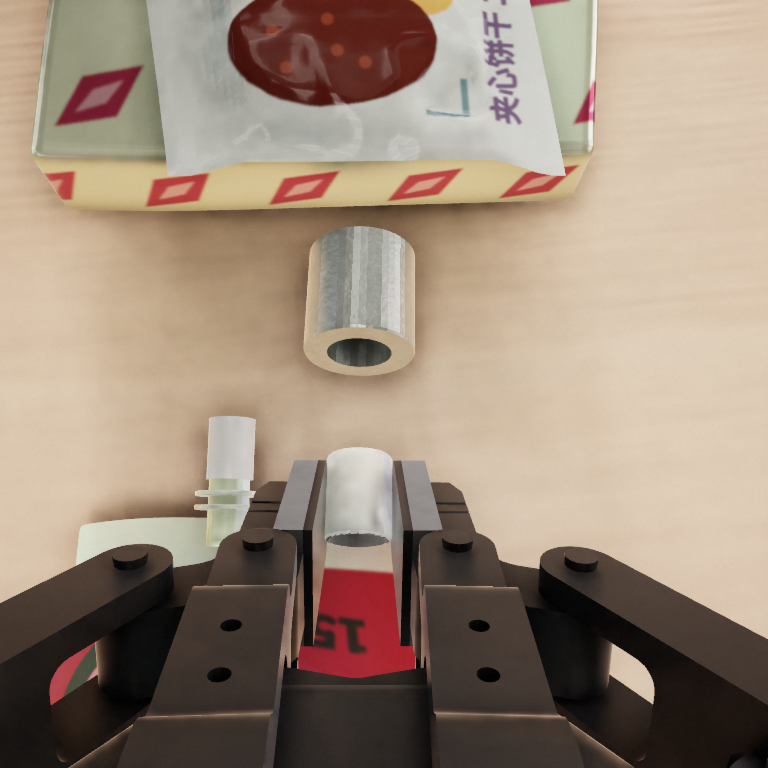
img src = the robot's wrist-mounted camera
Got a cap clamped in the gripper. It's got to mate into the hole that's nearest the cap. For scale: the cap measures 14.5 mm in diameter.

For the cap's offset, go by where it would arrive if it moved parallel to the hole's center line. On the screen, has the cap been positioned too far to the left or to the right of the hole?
It has been positioned too far to the right.
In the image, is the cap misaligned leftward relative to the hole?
No
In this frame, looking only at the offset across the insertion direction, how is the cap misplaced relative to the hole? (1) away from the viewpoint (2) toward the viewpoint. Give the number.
2
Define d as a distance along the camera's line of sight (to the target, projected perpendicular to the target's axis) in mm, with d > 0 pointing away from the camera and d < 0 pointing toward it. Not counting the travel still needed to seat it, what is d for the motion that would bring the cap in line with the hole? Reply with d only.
1.9
